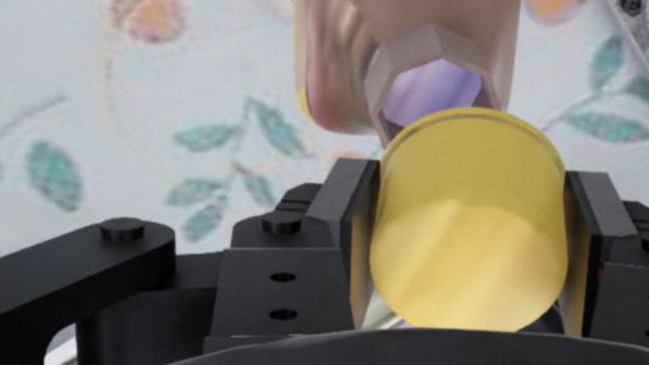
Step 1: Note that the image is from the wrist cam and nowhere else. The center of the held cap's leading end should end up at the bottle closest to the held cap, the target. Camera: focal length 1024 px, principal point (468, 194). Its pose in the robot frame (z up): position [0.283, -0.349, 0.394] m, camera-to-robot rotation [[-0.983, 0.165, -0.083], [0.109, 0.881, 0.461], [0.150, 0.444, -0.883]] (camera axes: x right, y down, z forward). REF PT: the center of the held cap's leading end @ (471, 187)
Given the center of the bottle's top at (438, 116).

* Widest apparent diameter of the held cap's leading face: 191 px
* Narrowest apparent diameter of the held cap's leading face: 154 px
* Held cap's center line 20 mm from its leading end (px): (468, 263)
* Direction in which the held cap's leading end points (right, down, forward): [0.03, -0.60, 0.80]
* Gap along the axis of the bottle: 32.3 mm
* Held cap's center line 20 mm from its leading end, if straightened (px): (491, 244)
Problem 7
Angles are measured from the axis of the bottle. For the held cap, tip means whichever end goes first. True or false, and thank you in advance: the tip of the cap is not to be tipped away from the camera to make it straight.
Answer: False
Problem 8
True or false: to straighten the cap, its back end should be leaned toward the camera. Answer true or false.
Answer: true
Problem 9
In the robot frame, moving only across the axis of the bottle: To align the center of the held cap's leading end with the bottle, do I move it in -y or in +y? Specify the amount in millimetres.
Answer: -y, 0.2 mm
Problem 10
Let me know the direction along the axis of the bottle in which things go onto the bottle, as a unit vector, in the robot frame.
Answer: [0.00, 0.00, -1.00]
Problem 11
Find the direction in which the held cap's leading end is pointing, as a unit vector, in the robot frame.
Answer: [-0.20, -0.15, -0.97]
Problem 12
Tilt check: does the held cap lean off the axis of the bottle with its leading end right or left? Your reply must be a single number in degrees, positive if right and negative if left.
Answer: 13
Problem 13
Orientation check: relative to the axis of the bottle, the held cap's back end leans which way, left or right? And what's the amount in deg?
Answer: Left, 13°
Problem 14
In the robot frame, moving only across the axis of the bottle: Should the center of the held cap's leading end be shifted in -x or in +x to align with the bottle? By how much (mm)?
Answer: +x, 1.7 mm
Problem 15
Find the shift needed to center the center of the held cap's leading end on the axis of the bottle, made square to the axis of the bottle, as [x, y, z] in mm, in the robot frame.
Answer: [1.7, -0.2, 0.0]
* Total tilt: 14°
